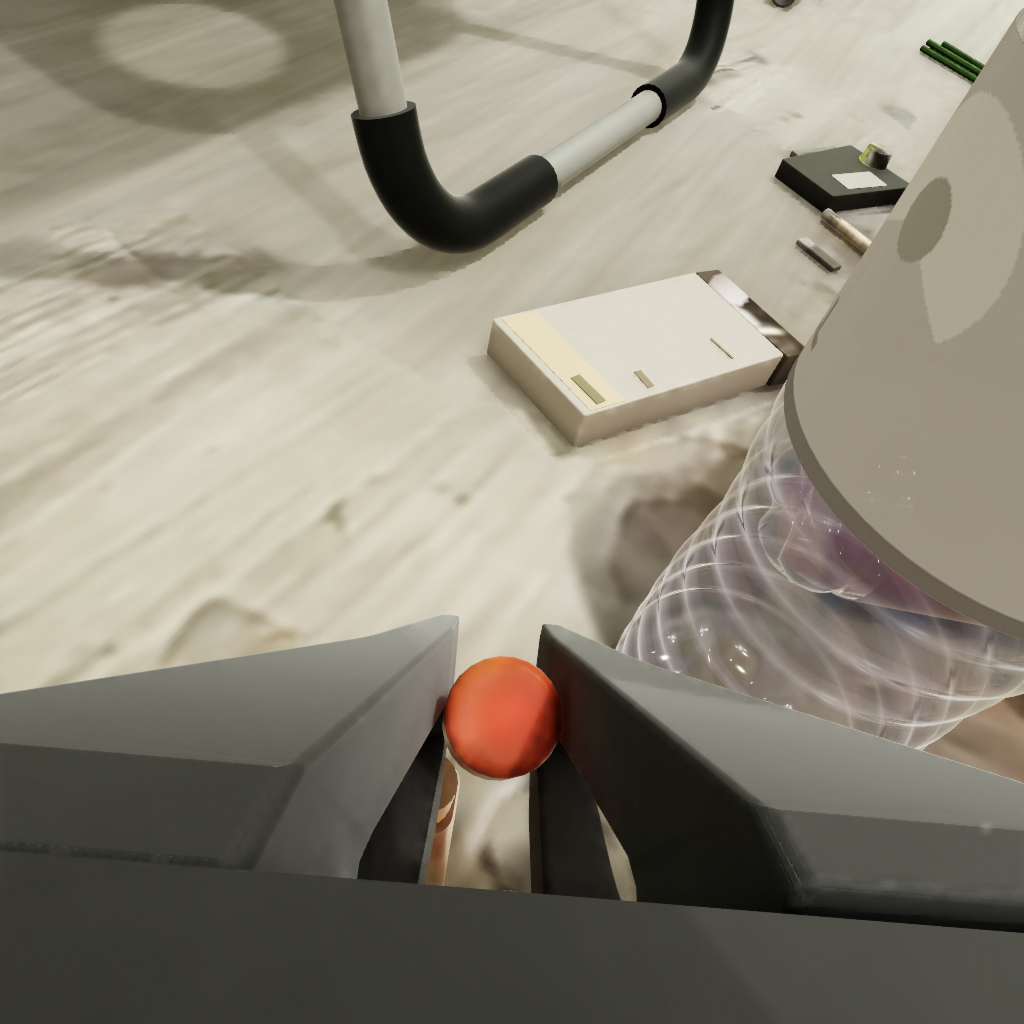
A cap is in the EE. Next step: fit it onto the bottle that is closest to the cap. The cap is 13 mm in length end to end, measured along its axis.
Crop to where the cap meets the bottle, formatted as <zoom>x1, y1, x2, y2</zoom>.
<zoom>320, 610, 630, 920</zoom>
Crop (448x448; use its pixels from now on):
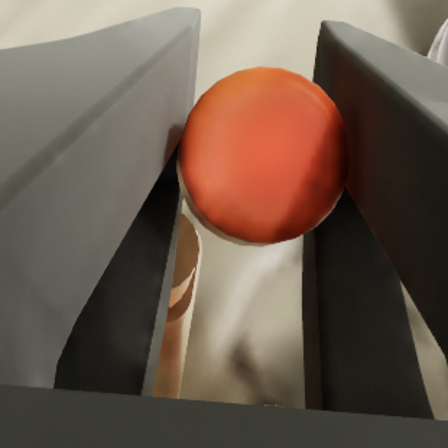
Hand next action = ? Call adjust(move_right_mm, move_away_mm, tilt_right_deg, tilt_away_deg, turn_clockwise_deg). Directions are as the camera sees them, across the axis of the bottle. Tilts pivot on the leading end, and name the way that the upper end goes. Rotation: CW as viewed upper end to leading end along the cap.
adjust(-6.0, 1.6, 0, 18, 0)
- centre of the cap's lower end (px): (254, 163)
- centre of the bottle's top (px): (156, 247)
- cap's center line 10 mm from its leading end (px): (263, 154)
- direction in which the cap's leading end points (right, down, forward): [-0.08, 0.34, 0.94]
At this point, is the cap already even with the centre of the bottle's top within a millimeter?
no
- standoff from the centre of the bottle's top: 35.4 mm
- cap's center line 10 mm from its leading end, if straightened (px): (276, 114)
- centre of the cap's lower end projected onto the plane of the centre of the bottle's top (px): (203, 281)
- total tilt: 18°
